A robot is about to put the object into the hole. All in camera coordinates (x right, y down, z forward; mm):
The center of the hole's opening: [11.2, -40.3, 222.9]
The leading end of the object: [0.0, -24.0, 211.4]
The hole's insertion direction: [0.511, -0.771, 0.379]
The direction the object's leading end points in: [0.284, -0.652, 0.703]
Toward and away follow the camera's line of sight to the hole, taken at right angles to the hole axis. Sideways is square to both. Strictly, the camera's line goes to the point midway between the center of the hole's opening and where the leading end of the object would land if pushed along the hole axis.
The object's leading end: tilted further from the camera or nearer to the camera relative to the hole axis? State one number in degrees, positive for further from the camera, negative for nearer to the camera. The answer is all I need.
+23
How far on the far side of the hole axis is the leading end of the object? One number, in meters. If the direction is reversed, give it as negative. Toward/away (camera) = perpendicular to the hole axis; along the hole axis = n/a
-0.0032
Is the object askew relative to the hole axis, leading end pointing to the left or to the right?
Left
